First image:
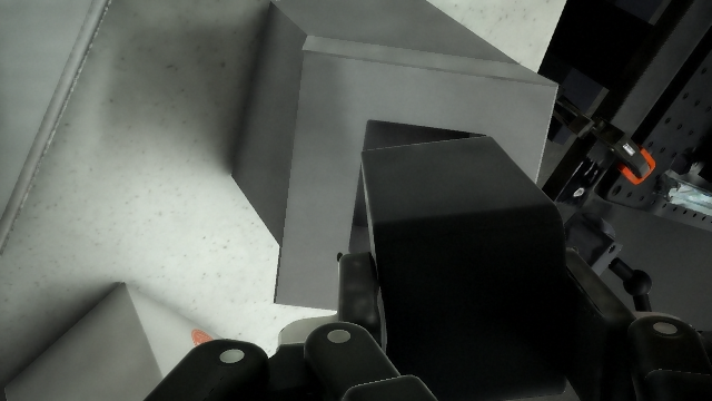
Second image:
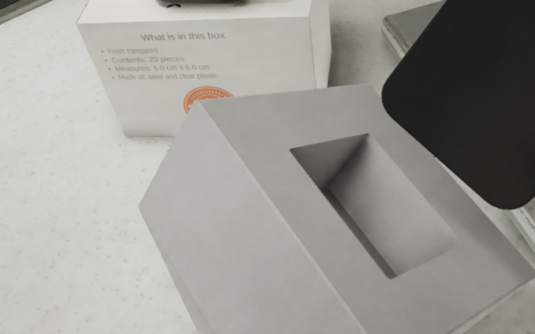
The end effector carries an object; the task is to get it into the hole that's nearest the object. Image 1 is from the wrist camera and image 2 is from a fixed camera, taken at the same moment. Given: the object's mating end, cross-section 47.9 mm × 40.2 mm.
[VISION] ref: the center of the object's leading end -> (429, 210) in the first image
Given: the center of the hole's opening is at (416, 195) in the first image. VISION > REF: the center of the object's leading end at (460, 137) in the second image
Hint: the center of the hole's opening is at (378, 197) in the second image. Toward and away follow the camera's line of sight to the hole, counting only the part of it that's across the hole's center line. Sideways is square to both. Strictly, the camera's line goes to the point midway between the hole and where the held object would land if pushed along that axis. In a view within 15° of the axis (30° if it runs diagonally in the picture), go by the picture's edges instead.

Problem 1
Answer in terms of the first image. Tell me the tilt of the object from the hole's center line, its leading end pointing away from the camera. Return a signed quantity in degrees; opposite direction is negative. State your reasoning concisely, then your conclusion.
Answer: Leading end at (429, 210)
50 mm back along its center line: (455, 275)
If it were straight, that would be at (454, 275)
The difference has a component of 0.4 px away from the camera
At about 3.62 px/mm, that's 0.4 / 3.62 = 0.1 mm
Its rear end leans asin(0.1 / 50) = 0° that way
=> 0
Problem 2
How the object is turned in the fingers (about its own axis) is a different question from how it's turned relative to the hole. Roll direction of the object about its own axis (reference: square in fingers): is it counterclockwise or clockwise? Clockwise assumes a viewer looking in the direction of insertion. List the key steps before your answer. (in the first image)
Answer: Across its leading end, its midline runs from (367, 217) to (491, 203)
Square in the fingers, that would run from (366, 211) to (491, 209)
So it's rolled about 6° counterclockwise
=> Counterclockwise
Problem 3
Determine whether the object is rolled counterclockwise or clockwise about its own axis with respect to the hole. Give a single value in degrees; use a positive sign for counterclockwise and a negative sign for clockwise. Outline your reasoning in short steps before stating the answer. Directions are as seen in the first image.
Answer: Across its leading end, its midline runs from (367, 217) to (491, 203)
Matched to the hole, that would run from (367, 202) to (490, 217)
So it's rolled about 14° counterclockwise
=> +14
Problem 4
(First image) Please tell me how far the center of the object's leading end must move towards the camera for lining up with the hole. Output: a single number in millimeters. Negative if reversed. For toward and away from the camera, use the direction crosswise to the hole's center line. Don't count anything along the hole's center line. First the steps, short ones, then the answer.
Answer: The first image: leading end at (429, 210), hole at (416, 195)
The second image: leading end at (460, 137), hole at (378, 197)
Let g be the gap along the axis, d the offset away from the first image's camera, and s the offset to the right in the first image
s ≈ 2.4 mm
In the first image it looks 5.9 mm out along the axis: 0.33 g + 0.95 d - 0.01 s = 5.9
In the second image it looks 28.5 mm out along the axis: 0.84 g - 0.1 d - 0.53 s = 28.5
Solving: g = 34.7 mm, d = -5.8 mm
=> -5.8
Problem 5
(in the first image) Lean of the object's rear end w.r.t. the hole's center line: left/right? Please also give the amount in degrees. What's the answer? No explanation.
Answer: 0°
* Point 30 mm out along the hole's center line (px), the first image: (426, 223)
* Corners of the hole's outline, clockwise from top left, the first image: (367, 118), (488, 134), (461, 266), (347, 252)
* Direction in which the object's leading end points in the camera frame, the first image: [-0.03, -0.32, 0.95]
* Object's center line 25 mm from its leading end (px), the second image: (520, 72)
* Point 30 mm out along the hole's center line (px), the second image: (434, 133)
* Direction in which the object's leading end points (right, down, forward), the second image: [-0.45, 0.66, 0.60]
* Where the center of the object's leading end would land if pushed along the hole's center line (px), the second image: (390, 211)
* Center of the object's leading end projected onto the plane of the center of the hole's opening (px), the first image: (417, 179)
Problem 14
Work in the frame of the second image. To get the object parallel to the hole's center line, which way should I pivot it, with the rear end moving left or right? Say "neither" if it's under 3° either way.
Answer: neither
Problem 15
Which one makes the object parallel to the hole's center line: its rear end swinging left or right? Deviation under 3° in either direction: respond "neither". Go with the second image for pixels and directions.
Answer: neither
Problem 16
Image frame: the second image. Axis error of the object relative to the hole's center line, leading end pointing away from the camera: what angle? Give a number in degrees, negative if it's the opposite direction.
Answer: 0
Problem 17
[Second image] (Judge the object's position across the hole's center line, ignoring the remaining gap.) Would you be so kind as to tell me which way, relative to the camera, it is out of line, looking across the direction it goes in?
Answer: Toward the camera
